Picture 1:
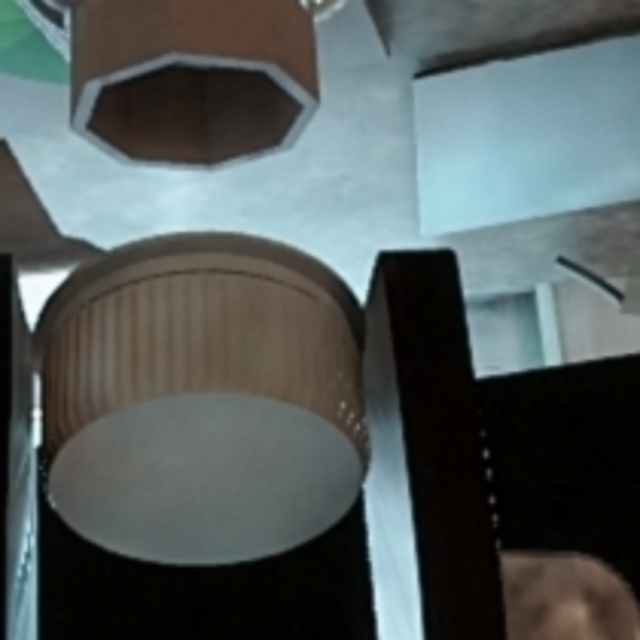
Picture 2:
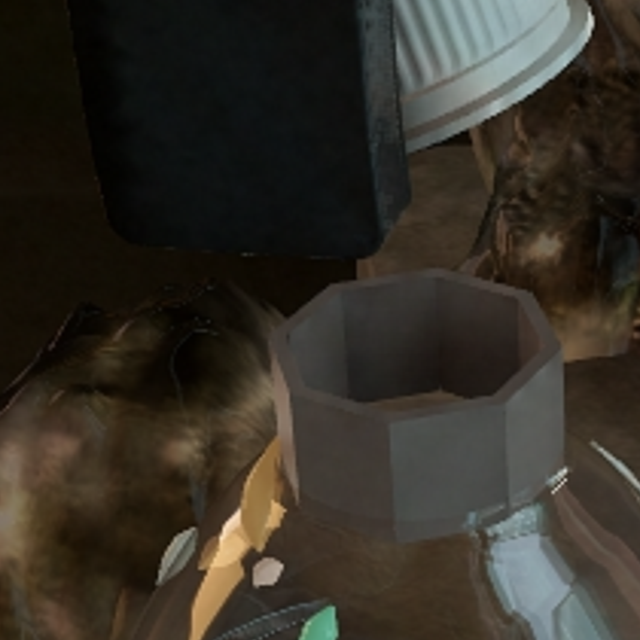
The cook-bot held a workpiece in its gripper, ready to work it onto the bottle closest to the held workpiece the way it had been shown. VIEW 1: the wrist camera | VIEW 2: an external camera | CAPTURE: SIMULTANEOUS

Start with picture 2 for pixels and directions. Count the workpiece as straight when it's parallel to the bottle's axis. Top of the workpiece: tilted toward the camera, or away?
Away

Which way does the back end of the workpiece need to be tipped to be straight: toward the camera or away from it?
The back end needs to be tipped toward the camera.

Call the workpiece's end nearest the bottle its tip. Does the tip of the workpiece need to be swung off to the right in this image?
No.

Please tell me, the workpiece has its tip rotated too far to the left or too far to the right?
Too far to the right.

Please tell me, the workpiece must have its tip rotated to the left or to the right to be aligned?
To the left.
